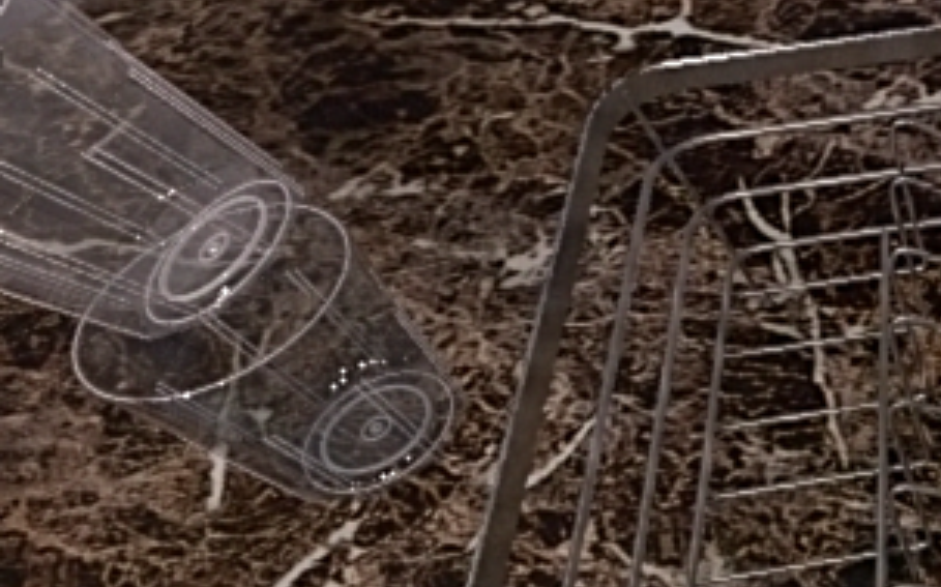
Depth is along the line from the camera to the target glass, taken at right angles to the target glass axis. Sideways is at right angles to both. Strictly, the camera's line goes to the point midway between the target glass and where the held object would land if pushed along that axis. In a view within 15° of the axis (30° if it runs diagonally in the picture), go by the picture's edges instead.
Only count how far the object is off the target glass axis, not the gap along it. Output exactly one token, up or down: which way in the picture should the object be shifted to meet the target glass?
down

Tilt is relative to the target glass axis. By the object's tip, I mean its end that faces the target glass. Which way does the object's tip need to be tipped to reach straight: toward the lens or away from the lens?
Away from the lens, by 10°.

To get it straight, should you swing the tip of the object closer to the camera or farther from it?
farther

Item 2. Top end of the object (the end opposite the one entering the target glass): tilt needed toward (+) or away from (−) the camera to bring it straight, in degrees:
10°

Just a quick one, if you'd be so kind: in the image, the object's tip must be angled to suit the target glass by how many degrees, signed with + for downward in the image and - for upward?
+14°

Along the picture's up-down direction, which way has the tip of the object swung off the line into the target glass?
Upward

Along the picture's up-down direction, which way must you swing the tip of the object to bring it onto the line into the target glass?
Downward
